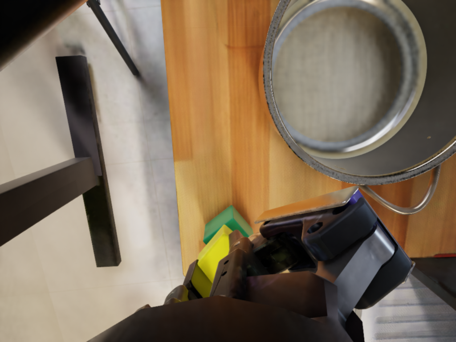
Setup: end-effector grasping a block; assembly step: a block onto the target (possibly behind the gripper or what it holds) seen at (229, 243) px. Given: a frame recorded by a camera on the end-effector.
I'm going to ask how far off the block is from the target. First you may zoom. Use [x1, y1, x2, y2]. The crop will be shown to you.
[170, 200, 280, 310]
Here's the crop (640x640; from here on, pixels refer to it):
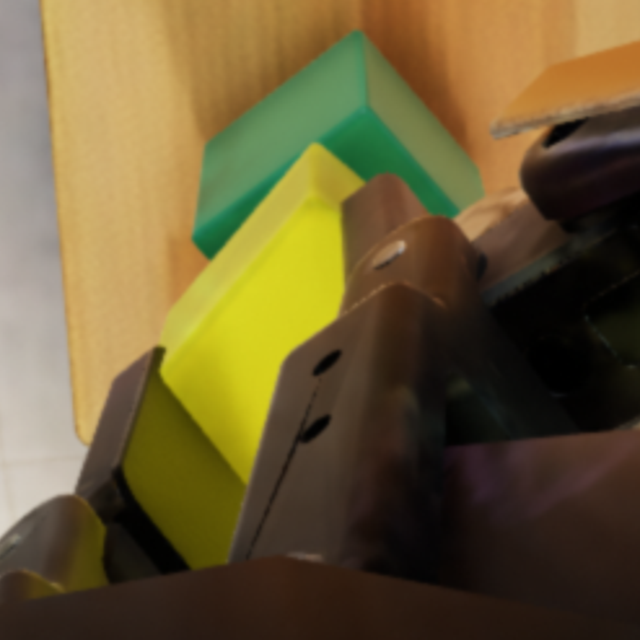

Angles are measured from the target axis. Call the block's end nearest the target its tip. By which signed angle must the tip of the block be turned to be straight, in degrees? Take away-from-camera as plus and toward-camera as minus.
-13°

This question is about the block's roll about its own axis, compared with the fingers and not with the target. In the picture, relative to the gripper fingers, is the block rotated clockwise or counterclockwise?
It's rotated counterclockwise.

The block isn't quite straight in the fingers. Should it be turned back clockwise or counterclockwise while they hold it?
It should be turned back clockwise, 12 degrees.

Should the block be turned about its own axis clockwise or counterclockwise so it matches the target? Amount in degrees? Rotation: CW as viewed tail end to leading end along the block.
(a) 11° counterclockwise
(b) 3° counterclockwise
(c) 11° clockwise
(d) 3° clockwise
c

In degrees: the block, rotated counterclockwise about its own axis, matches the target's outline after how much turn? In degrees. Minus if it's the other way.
-11

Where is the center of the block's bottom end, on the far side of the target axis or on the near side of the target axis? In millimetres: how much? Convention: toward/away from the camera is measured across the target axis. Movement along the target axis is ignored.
far side, 3.8 mm

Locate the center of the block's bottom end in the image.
(328, 300)

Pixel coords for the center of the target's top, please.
(348, 255)

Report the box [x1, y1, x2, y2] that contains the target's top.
[188, 106, 506, 396]

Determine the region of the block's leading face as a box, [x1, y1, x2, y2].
[164, 137, 492, 463]

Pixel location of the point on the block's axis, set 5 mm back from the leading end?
(328, 313)

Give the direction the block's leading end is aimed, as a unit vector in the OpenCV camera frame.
[0.00, -0.01, 1.00]

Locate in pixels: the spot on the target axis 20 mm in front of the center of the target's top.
(353, 339)

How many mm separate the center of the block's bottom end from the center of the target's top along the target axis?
4.4 mm

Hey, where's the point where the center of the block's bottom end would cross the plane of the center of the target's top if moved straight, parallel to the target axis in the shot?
(327, 283)

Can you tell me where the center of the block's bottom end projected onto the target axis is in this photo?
(349, 272)

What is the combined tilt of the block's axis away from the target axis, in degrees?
13°
